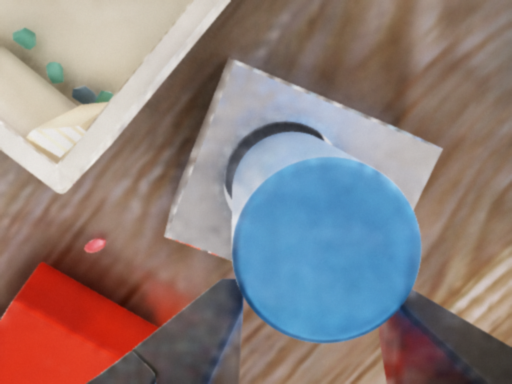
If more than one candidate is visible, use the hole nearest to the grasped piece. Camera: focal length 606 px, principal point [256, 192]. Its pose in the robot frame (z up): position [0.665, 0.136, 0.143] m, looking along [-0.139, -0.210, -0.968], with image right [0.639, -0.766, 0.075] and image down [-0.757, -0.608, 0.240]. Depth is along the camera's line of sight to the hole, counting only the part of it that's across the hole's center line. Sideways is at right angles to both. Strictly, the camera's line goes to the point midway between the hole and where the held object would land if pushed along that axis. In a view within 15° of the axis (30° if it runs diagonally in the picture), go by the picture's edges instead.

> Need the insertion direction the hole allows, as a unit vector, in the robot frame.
[0.00, 0.00, -1.00]
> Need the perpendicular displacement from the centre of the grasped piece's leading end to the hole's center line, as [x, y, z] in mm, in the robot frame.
[0.4, 2.4, 0.0]
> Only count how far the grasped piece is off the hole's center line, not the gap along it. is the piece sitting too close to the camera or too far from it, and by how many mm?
too far from the camera, 2.4 mm
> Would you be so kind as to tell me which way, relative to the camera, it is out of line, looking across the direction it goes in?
Away from the camera
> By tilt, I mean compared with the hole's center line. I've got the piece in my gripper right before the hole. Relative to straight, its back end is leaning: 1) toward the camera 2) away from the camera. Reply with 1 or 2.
1
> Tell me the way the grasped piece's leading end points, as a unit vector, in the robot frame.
[-0.04, -0.08, -1.00]
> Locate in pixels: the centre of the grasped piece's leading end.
[291, 190]
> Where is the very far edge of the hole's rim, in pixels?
[311, 231]
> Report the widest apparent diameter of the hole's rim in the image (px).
121 px
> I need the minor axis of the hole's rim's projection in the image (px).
116 px
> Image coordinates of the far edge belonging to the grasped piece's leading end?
[318, 240]
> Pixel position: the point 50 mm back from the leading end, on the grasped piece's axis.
[319, 236]
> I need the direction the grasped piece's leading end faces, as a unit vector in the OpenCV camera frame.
[-0.04, -0.16, 0.99]
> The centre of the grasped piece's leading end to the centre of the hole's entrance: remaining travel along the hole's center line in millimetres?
Hard to tell when looking along the axis: probably 0 to 8 mm. A side view would settle it.
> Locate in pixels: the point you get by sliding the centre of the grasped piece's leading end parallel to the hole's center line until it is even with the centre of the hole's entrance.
[290, 188]
